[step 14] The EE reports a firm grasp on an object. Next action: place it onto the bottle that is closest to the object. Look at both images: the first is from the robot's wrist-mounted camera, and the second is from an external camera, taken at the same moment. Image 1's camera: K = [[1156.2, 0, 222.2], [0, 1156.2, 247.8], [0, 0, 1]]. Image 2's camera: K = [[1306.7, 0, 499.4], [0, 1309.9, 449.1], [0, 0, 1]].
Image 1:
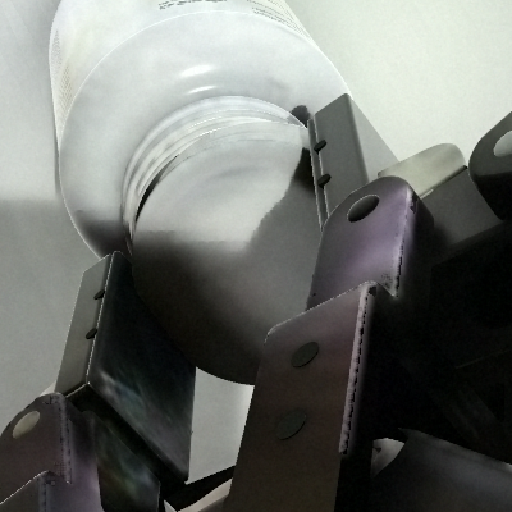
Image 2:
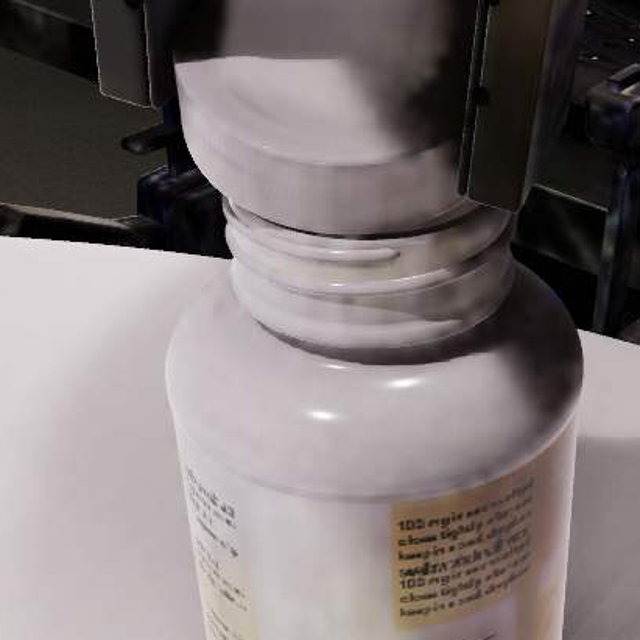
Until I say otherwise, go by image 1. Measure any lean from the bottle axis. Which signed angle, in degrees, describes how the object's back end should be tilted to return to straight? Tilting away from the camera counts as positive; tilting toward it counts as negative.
+16°
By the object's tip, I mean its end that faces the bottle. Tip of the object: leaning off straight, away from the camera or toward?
Away
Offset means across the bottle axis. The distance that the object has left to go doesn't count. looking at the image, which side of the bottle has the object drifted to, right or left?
right
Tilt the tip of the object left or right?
Left
